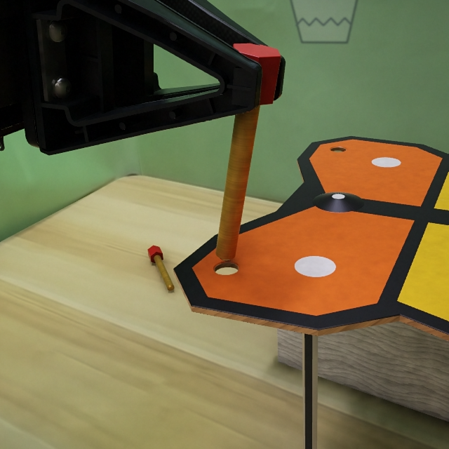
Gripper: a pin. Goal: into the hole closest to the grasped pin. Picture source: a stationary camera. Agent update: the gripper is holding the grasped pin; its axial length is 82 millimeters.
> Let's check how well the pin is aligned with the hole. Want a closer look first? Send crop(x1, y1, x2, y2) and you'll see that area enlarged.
crop(170, 190, 270, 290)
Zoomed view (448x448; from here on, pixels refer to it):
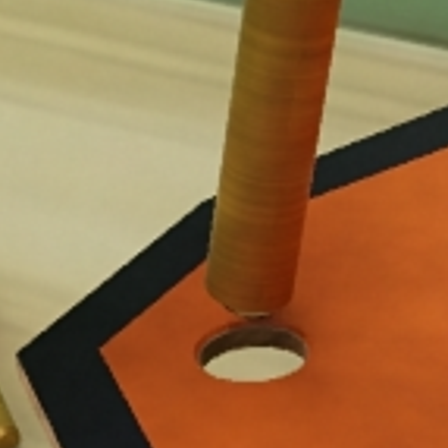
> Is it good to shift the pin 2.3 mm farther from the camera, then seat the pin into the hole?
Not yet. That move goes the wrong way. Swing the pin's upper end 11° left and 6° farther from the camera, pivoting on its bottom. Move the pin 2.3 mm closer to the camera. Then guide it straight in.
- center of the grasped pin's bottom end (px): (246, 300)
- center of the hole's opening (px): (253, 350)
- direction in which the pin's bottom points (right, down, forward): [-0.12, 0.84, 0.52]
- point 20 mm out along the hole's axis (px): (239, 147)
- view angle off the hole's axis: 59°
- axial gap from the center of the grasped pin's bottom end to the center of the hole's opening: 3.8 mm
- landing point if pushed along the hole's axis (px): (249, 336)
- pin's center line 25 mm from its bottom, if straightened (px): (228, 42)
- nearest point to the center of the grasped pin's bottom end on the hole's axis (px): (250, 313)
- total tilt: 12°
